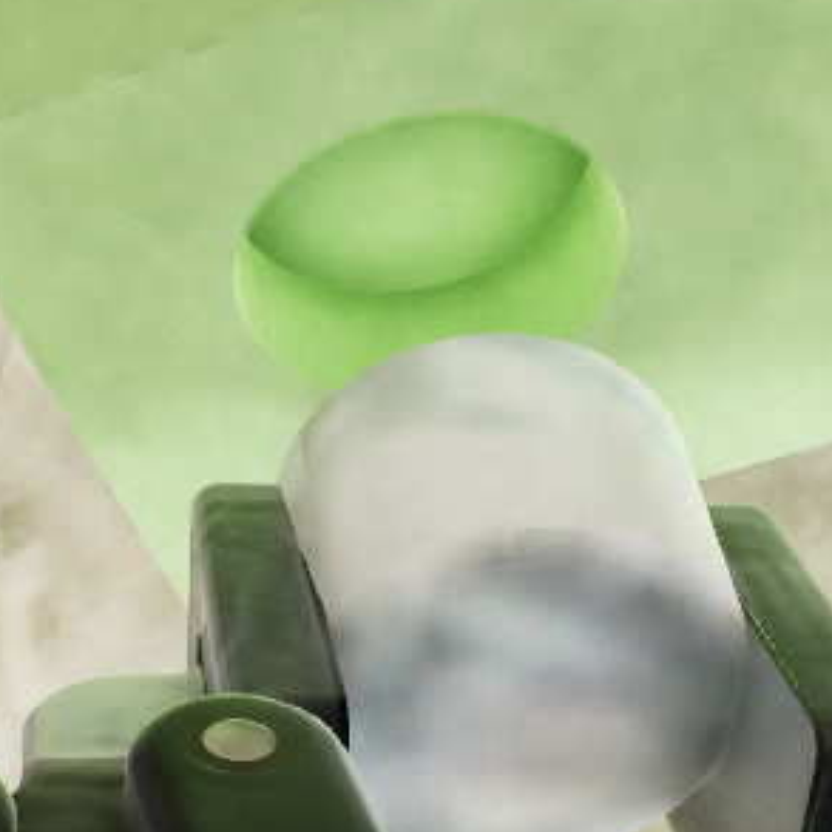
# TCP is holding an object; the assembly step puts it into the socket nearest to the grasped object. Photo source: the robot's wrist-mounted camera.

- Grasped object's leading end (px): (480, 507)
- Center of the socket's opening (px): (429, 264)
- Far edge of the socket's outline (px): (457, 394)
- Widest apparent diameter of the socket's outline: 398 px
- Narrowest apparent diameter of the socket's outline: 281 px
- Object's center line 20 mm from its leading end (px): (520, 692)
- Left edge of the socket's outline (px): (237, 306)
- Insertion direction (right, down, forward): [-0.07, -0.74, 0.67]
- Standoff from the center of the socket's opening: 28 mm
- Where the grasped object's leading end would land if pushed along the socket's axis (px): (424, 246)
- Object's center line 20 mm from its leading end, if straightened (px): (528, 731)

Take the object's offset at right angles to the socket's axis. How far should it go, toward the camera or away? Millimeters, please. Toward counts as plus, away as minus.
-2 mm

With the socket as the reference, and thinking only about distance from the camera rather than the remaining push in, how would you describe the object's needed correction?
Further from the camera

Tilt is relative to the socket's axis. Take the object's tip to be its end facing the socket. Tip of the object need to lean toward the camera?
Yes

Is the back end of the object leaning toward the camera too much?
Yes
